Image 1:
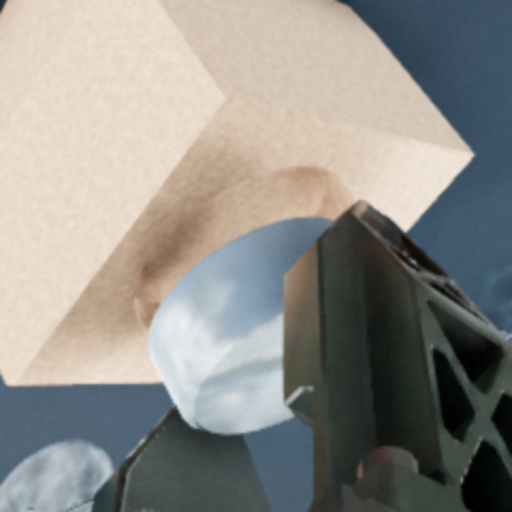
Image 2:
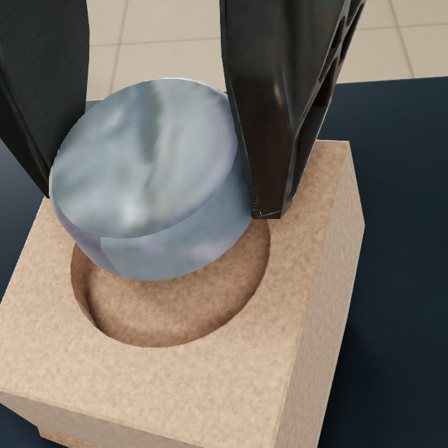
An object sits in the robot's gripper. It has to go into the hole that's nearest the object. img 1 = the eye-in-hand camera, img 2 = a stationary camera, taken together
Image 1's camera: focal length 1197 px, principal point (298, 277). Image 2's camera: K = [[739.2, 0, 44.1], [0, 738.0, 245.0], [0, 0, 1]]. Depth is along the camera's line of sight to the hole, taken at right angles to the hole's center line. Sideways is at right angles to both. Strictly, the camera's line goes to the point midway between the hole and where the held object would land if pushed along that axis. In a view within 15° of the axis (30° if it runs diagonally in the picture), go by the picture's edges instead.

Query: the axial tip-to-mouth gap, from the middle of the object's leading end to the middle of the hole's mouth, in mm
10.4 mm

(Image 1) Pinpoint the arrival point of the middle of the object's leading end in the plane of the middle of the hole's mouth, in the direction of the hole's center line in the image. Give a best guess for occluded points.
(223, 249)

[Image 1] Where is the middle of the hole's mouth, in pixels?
(247, 256)

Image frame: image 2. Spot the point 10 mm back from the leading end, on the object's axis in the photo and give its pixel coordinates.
(146, 165)

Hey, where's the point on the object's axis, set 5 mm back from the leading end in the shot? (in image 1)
(269, 322)

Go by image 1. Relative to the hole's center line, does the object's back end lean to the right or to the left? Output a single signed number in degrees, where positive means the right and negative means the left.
-1

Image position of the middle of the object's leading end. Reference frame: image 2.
(164, 195)

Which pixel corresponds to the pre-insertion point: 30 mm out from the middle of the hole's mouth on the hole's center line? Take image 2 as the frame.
(109, 166)

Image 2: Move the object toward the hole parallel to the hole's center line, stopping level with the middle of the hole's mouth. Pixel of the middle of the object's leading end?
(179, 223)

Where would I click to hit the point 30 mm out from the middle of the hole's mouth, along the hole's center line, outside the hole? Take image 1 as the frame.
(341, 401)

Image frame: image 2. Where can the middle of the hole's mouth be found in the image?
(164, 251)

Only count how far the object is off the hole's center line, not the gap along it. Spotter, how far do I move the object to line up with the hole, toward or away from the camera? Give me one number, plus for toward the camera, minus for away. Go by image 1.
-6.1 mm

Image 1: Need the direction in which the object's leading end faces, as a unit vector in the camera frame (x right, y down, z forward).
[-0.48, -0.74, 0.48]

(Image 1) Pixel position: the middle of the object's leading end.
(254, 297)

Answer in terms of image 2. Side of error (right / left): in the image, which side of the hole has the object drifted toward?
Right

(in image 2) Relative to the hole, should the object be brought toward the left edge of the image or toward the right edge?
It should be brought toward the left edge.
